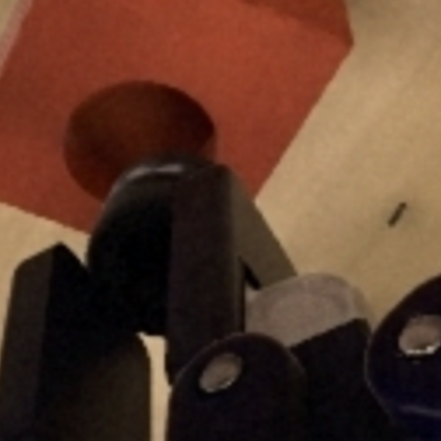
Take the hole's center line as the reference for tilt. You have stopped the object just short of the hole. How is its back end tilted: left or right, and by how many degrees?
Left, 6.4°
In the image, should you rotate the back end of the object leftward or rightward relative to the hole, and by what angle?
Rightward, 6.4°
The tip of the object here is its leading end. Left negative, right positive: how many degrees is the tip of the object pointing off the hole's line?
6.4°
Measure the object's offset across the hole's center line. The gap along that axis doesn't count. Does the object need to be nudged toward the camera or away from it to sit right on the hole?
Toward it
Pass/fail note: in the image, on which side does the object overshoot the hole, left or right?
Right
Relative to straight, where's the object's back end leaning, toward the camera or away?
It's leaning toward the camera.
